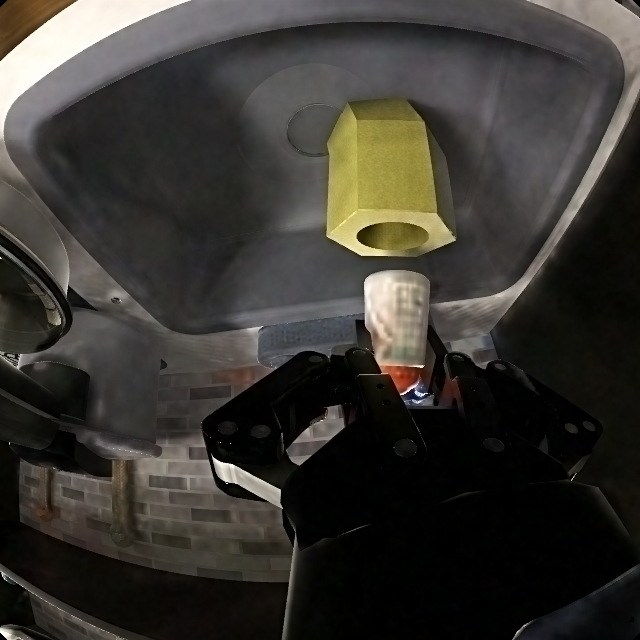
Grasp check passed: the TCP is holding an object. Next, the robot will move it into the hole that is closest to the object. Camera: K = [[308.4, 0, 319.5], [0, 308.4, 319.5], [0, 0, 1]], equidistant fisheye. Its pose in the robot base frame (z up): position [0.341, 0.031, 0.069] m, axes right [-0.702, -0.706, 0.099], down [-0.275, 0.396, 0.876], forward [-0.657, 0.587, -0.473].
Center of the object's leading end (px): (397, 279)
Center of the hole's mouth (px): (392, 237)
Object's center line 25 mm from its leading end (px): (396, 325)
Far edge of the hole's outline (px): (393, 250)
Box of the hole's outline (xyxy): [356, 221, 428, 250]
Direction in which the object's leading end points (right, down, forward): [0.07, -0.98, 0.17]
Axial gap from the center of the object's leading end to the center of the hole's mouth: 18 mm
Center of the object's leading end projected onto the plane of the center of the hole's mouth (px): (396, 248)

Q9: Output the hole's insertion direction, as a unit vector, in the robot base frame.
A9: [0.16, -0.35, -0.92]

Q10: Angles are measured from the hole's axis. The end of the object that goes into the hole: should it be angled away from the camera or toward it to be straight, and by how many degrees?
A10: Toward the camera, 3°

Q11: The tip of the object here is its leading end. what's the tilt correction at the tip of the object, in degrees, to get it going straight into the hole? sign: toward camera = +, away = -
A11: +3°

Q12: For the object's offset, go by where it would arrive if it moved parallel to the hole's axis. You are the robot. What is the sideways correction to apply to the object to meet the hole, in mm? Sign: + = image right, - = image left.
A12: -2 mm

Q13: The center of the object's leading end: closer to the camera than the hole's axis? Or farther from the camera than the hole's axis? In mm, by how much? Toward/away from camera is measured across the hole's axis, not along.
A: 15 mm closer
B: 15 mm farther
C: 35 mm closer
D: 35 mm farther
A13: B

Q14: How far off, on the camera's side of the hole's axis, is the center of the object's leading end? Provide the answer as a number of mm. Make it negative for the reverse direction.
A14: -15

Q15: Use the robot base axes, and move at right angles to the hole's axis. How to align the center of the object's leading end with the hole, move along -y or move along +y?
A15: -y

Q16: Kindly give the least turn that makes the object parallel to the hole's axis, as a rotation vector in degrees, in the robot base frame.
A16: [-1, -3, 1]
